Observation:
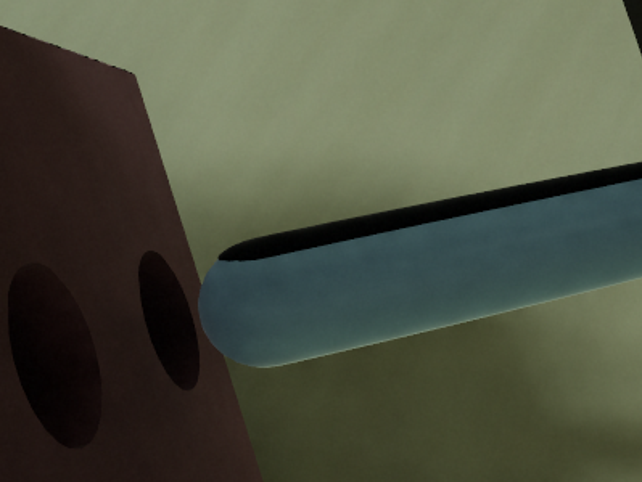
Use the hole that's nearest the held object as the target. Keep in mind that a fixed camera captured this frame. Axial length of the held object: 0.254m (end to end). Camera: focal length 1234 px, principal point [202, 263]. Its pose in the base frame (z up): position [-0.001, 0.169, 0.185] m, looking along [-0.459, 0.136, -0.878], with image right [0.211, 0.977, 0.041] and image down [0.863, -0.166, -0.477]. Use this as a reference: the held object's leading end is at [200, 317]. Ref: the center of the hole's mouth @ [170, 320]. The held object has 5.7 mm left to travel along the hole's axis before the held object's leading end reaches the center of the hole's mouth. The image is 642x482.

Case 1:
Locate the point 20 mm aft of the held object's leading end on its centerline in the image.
[393, 278]
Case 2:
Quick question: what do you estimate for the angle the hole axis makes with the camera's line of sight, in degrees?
73
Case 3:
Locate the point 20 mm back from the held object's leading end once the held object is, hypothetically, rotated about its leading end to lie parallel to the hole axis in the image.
[387, 258]
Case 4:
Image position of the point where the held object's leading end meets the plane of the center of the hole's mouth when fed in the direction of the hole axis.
[150, 332]
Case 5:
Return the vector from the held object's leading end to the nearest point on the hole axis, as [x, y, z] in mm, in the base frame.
[-4.1, 3.1, -6.5]
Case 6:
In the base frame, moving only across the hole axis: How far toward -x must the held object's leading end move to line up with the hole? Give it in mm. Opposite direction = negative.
4.1
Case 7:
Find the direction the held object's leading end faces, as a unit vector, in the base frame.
[-0.10, -0.96, -0.27]
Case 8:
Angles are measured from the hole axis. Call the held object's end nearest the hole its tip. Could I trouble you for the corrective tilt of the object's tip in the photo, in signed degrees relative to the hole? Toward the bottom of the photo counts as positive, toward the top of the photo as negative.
+6°
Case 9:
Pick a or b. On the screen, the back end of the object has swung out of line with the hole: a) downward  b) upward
a
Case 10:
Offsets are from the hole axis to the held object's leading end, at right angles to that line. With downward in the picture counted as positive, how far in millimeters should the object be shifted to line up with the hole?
-0.7 mm
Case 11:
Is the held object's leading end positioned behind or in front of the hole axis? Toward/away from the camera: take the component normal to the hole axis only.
in front
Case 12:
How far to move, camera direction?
8.3 mm away from the camera.
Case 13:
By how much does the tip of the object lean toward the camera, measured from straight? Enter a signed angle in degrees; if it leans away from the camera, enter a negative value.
6°
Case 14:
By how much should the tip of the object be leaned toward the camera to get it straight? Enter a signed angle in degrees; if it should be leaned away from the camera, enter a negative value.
-6°
